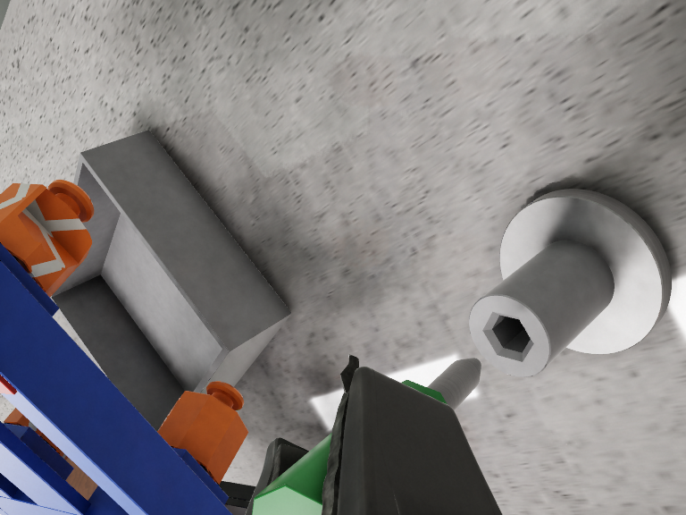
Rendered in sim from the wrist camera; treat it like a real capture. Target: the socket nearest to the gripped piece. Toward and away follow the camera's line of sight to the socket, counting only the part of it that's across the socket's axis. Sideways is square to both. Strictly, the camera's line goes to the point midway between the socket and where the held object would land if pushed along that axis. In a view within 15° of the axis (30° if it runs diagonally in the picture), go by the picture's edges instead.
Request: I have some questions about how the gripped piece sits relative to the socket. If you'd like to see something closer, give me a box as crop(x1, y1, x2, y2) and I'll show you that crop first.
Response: crop(390, 290, 580, 480)
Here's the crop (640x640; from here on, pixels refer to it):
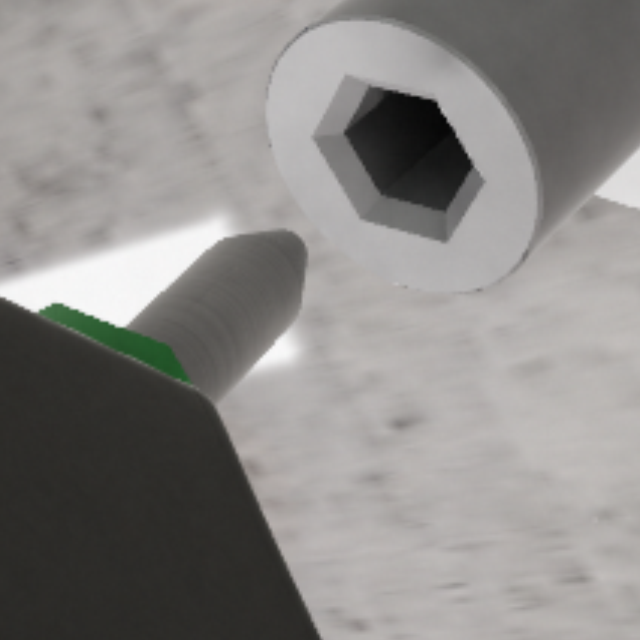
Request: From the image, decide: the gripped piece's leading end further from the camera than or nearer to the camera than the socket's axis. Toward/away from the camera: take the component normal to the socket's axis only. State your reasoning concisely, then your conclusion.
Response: Leading end at x=286, y=250, socket at x=397, y=158
Gap along the axis ≈ 15.5 mm
Pushed straight in, it lands at x=409, y=142
Its miss has a component of 20.0 px nearer to the camera
Scale that way ≈ 10.43 px/mm
Offset = 20.0 / 10.43 = 1.9 mm
=> Nearer
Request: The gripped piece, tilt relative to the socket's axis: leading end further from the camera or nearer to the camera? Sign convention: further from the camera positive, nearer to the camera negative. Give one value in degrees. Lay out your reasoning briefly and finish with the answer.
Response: Leading end at x=286, y=250
20 mm back along its center line: x=170, y=366
If it were straight, that would be at x=102, y=410
The difference has a component of 66.6 px nearer to the camera
At about 10.42 px/mm, that's 66.6 / 10.42 = 6.4 mm
Its back end leans asin(6.4 / 20) = 19° that way, so its leading end points further from the camera
=> +19
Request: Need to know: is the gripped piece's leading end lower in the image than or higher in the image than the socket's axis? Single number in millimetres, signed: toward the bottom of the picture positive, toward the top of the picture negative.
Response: -0.3
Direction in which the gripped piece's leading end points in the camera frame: [0.49, -0.22, 0.84]
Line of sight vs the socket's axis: 44 degrees
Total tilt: 19 degrees
